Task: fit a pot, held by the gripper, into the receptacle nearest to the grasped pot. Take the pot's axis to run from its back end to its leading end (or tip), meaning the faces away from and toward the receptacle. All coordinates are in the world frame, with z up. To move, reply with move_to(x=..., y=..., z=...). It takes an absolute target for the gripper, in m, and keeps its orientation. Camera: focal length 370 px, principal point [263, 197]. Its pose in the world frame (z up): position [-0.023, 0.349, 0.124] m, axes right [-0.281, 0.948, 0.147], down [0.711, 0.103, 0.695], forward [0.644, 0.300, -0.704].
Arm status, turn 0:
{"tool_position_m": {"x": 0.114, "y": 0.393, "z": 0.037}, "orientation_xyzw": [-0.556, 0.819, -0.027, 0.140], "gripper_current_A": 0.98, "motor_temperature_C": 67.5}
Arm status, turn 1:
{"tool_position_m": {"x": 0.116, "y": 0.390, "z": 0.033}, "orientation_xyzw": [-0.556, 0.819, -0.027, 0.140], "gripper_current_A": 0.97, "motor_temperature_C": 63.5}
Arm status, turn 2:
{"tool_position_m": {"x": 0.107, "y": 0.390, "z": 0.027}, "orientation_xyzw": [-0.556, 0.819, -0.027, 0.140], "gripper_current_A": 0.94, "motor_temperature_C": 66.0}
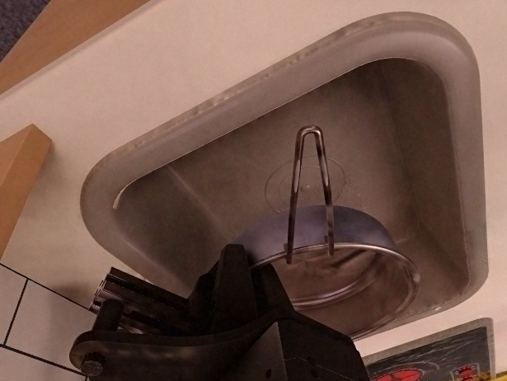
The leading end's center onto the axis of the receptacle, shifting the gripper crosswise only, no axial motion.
move_to(x=0.121, y=0.412, z=0.027)
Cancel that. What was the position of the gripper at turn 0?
{"x": 0.114, "y": 0.393, "z": 0.037}
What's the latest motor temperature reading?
66.0 C
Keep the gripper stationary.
move_to(x=0.107, y=0.390, z=0.027)
